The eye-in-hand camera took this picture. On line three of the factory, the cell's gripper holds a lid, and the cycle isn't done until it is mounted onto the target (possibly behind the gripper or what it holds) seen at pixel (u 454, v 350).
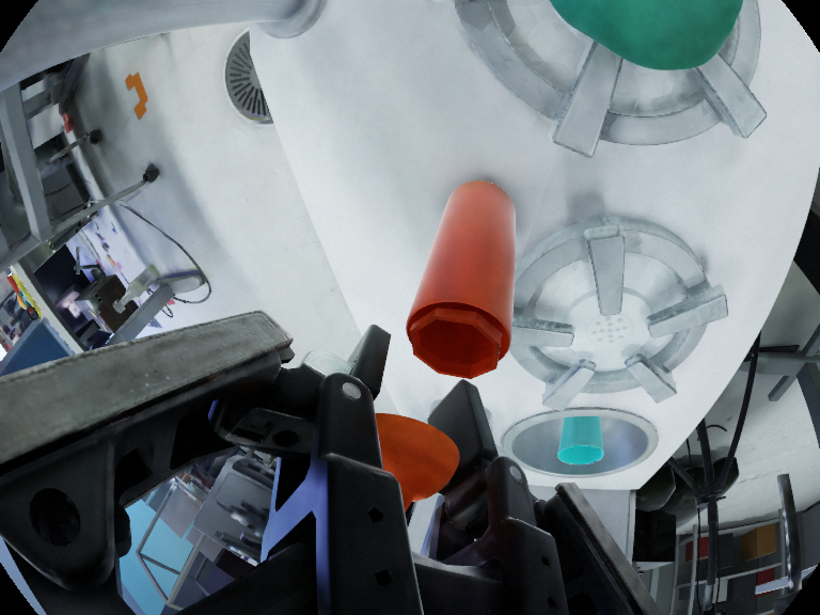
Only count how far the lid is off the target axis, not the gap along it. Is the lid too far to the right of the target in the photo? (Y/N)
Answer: N
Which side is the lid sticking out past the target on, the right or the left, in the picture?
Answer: left
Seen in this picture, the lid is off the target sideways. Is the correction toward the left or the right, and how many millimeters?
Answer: Toward the right, 6.6 mm
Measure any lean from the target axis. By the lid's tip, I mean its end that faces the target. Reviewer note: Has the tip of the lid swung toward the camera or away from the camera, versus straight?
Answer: The tip has swung 12° away from the camera.
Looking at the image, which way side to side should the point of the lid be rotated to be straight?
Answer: Right
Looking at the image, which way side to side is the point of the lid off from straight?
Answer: Left
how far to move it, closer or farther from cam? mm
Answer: closer, 9.8 mm
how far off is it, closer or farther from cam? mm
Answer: farther, 9.8 mm
